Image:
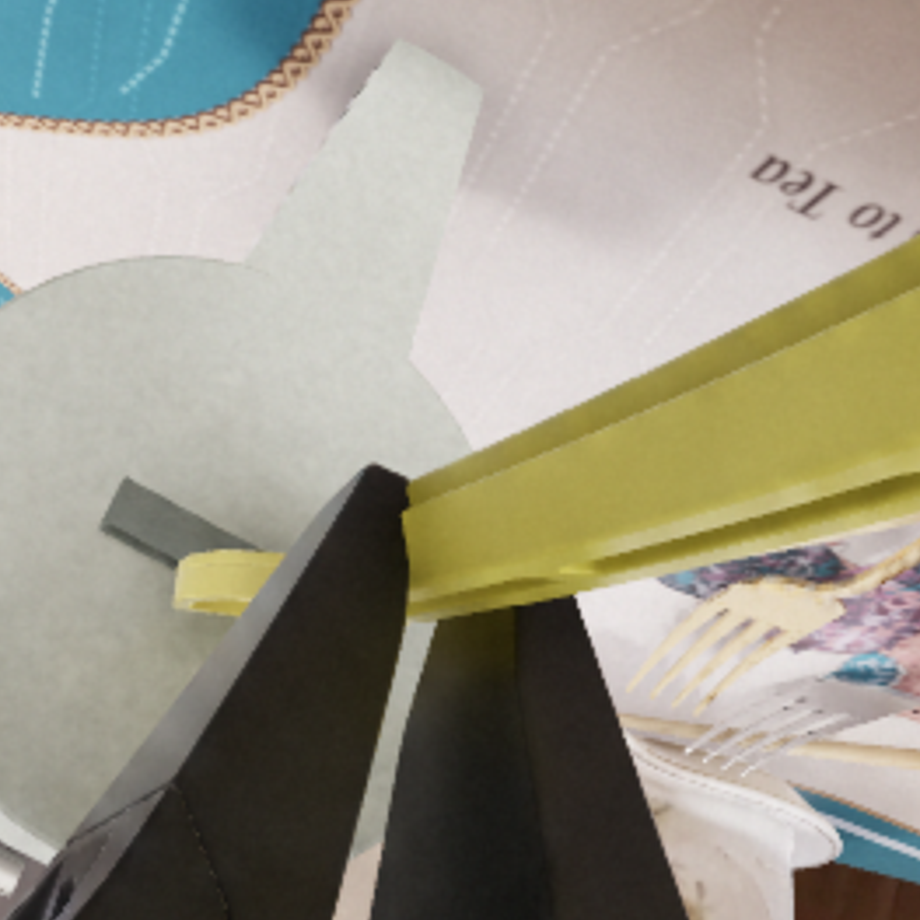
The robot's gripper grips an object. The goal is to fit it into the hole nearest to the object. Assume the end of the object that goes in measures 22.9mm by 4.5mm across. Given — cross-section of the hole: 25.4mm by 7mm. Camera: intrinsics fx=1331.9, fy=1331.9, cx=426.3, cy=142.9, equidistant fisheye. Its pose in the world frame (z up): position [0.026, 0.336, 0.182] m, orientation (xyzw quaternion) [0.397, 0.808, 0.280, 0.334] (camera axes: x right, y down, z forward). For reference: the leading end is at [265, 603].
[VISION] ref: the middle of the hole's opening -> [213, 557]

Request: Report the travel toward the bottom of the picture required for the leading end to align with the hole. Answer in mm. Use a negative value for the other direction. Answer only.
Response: -5
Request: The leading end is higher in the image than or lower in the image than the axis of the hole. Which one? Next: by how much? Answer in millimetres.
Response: Lower, 5 mm
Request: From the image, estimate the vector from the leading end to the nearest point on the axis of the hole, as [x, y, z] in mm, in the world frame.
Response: [0.3, -6.8, -2.7]
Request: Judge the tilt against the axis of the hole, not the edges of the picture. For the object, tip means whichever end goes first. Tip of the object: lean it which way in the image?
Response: Left
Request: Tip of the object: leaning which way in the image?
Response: Right
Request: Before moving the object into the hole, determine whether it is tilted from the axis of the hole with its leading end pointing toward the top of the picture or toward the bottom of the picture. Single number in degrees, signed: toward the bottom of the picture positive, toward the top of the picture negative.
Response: -6
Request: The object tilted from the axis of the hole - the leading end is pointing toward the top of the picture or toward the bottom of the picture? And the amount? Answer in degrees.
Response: Up, 6°
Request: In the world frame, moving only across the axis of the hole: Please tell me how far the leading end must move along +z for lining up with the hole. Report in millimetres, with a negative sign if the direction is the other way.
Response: -3
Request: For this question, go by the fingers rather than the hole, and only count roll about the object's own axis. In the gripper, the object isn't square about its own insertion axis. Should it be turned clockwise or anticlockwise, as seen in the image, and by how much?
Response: clockwise, 14°
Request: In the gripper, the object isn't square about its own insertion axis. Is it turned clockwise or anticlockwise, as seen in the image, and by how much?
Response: anticlockwise, 14°
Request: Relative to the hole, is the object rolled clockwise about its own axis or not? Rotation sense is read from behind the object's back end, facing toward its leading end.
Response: No
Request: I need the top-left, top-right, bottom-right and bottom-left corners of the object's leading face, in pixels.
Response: [175, 567], [357, 596], [353, 636], [169, 608]
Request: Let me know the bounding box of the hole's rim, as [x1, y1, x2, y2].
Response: [97, 475, 325, 636]
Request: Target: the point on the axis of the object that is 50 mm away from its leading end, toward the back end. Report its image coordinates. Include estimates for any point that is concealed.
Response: [451, 550]
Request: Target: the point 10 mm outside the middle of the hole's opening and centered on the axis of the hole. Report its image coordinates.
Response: [240, 537]
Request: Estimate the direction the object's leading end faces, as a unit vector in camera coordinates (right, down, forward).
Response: [-0.38, 0.39, 0.84]
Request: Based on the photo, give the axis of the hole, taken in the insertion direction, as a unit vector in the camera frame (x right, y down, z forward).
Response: [-0.42, 0.48, 0.77]
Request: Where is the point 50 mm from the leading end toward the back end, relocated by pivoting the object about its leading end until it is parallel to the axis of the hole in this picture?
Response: [476, 480]
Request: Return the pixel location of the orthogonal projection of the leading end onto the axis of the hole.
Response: [219, 553]
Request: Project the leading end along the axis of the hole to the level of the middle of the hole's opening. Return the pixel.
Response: [259, 606]
